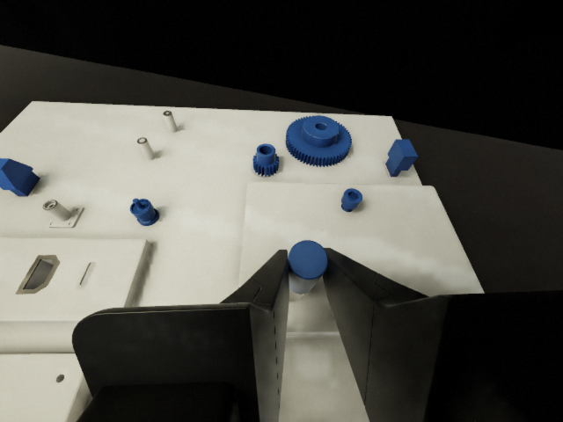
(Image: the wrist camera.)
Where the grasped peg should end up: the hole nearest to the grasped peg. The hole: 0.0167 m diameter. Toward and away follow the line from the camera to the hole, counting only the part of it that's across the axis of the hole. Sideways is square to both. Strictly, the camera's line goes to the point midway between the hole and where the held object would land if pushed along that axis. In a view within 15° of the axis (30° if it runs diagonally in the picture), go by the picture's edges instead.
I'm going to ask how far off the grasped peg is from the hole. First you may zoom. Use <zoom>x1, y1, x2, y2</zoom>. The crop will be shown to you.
<zoom>240, 220, 340, 320</zoom>
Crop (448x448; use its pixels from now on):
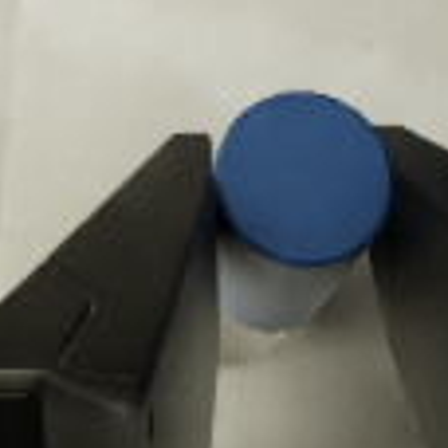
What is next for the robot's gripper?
Tilt the grasped peg's upper end 8° farther from the camera, pivoting on its bottom. Shift the grasped peg 3.8 mm left and 4.8 mm closer to the camera. Then slide it straight in.
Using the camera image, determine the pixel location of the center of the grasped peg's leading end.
[269, 268]
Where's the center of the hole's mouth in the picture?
[227, 299]
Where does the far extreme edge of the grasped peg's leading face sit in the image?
[289, 211]
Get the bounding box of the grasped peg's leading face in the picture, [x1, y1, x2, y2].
[208, 207, 330, 333]
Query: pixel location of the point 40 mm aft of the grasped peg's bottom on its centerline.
[295, 198]
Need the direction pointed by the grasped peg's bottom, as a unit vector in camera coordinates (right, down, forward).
[0.01, 0.44, 0.90]
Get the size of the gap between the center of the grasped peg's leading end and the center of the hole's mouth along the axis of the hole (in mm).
3.5 mm
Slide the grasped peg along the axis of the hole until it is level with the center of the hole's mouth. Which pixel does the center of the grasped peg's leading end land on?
[266, 276]
